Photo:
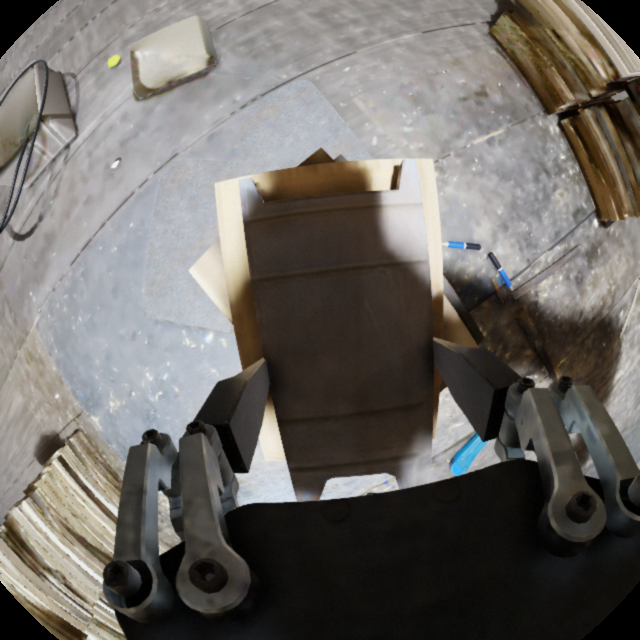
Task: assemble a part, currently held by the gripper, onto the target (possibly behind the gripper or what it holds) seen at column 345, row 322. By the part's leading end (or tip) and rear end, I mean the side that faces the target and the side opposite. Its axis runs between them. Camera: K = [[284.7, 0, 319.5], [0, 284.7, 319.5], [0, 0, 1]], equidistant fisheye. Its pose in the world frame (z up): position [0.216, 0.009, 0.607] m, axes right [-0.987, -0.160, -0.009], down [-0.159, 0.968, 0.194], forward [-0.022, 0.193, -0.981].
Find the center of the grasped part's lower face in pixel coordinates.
(353, 348)
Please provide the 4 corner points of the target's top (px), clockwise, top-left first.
(213, 182), (431, 157), (446, 438), (264, 461)
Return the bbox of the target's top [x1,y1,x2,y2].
[213, 157, 446, 461]
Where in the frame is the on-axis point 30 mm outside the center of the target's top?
(350, 337)
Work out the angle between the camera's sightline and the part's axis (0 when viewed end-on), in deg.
11
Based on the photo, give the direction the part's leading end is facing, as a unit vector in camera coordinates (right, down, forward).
[0.03, -0.07, 1.00]
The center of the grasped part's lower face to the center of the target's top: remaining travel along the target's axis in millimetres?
Hard to tell when looking along the axis: roughly 19 to 35 mm. A side view would help.
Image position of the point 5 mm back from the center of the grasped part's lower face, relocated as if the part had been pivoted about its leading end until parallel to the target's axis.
(354, 351)
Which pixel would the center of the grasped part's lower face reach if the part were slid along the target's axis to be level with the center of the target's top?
(349, 336)
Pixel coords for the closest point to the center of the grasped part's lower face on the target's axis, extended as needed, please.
(348, 332)
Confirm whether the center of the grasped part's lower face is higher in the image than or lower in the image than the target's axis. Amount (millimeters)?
7.4 mm lower
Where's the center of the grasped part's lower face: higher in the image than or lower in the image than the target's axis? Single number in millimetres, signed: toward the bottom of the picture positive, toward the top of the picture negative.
7.4
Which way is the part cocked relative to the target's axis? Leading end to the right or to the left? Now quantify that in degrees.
1° right
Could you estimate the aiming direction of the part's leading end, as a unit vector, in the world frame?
[-0.04, 0.12, -0.99]
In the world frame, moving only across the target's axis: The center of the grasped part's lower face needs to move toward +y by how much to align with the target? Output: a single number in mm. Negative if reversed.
-6.9
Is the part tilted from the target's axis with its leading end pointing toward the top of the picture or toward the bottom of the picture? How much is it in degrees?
7° down
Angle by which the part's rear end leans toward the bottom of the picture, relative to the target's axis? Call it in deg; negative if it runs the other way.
-7
